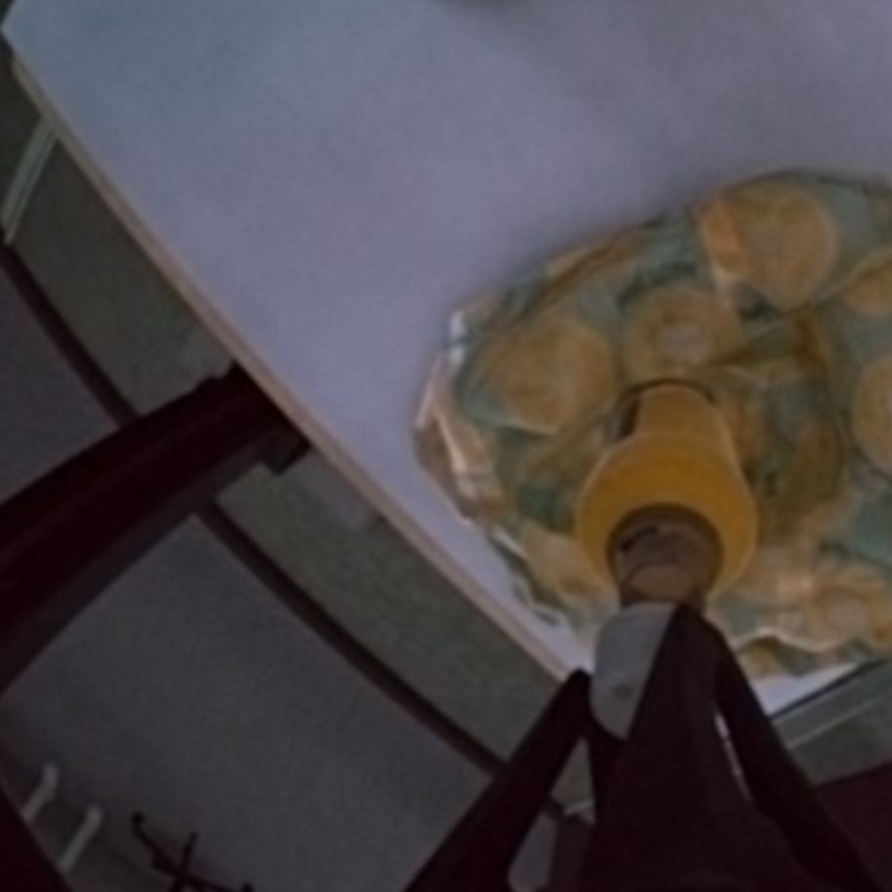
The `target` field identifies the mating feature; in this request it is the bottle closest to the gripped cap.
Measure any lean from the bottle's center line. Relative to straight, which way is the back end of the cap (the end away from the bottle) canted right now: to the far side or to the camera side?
Far side
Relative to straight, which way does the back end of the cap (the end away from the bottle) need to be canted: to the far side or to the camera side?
Camera side
